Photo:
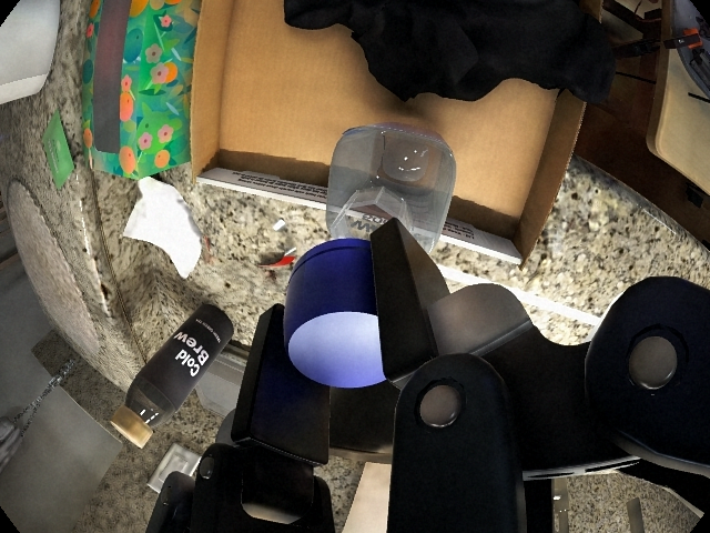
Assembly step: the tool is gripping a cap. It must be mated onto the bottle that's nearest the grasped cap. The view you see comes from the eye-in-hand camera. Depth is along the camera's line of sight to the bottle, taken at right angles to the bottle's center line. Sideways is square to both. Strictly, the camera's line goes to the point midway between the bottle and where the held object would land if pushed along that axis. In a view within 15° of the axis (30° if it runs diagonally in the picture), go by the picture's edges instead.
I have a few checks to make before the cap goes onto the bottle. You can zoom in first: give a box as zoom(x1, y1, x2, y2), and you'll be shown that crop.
zoom(260, 190, 490, 420)
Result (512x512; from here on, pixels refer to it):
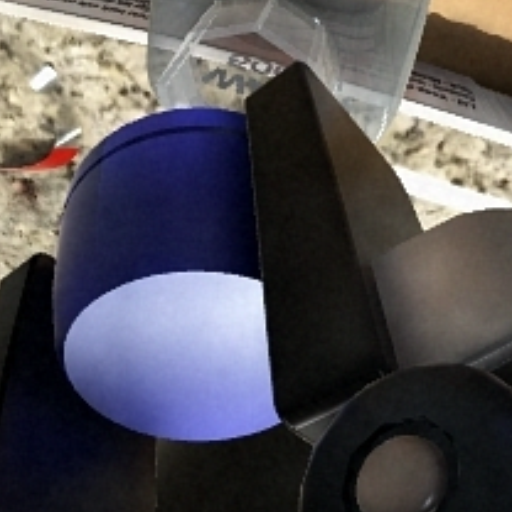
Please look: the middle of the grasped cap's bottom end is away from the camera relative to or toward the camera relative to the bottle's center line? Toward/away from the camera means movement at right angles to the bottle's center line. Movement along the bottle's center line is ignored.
away
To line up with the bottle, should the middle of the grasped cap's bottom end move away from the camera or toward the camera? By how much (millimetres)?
toward, 3.5 mm
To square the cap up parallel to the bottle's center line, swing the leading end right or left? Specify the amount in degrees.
right, 14°
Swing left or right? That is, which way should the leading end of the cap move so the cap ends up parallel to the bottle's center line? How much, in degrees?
right, 14°
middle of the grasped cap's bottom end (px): (198,223)
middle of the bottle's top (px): (241,106)
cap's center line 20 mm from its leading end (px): (196,357)
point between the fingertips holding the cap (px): (190,228)
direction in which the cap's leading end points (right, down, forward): [-0.01, -0.57, 0.82]
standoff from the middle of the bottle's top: 25.1 mm
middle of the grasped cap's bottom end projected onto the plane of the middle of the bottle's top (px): (239,128)
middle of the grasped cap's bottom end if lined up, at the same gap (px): (200,196)
